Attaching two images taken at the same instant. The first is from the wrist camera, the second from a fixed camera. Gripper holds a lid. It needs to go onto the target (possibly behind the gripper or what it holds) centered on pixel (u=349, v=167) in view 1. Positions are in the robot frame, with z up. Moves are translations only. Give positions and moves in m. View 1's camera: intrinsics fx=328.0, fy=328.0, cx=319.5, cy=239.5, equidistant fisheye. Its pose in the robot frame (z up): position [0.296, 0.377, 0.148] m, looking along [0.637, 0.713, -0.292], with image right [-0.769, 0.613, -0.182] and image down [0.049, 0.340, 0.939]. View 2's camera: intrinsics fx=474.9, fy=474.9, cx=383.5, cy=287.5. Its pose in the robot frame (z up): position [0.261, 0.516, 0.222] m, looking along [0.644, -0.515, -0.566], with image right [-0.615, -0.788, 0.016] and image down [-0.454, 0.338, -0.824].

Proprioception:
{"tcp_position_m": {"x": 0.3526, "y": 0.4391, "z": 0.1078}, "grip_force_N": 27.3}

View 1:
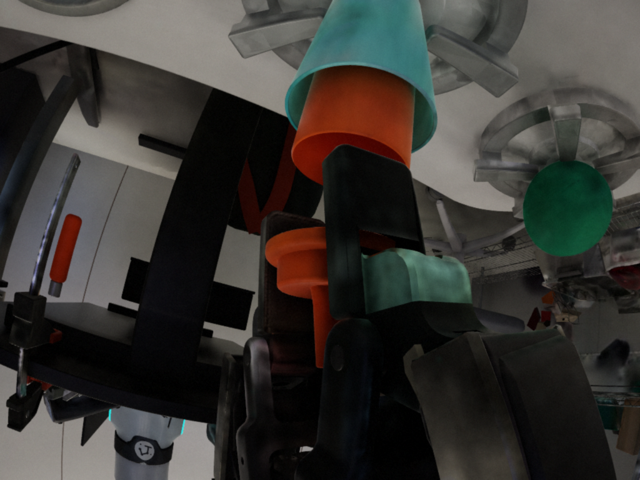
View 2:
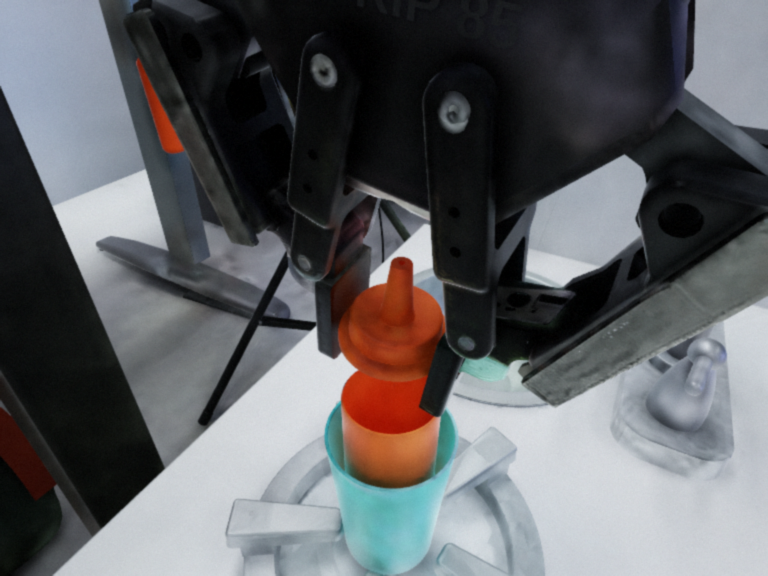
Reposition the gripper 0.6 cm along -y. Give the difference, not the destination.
{"x": 0.0000, "y": -0.0060, "z": 0.0000}
